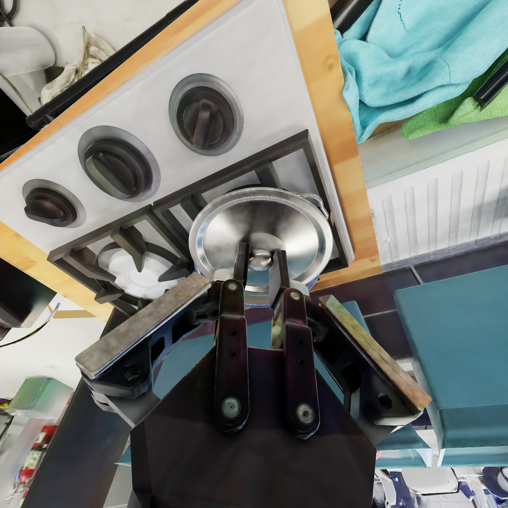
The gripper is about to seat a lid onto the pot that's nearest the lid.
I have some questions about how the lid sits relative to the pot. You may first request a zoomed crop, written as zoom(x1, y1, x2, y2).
zoom(90, 70, 390, 370)
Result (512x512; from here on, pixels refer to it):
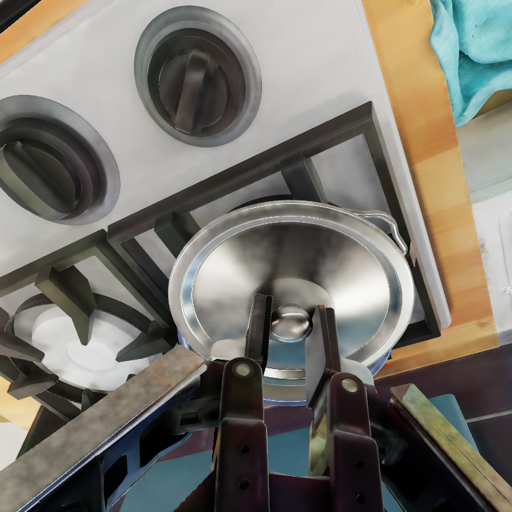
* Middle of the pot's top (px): [285, 343]
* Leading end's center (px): [290, 306]
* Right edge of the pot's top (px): [394, 346]
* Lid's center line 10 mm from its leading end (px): [290, 322]
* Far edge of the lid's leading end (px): [288, 371]
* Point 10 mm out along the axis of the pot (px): [285, 360]
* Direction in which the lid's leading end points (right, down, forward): [0.03, -0.69, 0.73]
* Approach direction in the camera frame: [0.03, -0.68, 0.73]
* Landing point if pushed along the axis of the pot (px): [290, 304]
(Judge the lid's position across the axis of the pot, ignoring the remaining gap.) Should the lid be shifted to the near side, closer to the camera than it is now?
No
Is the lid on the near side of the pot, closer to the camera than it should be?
Yes
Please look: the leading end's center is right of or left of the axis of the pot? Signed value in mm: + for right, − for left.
1.7
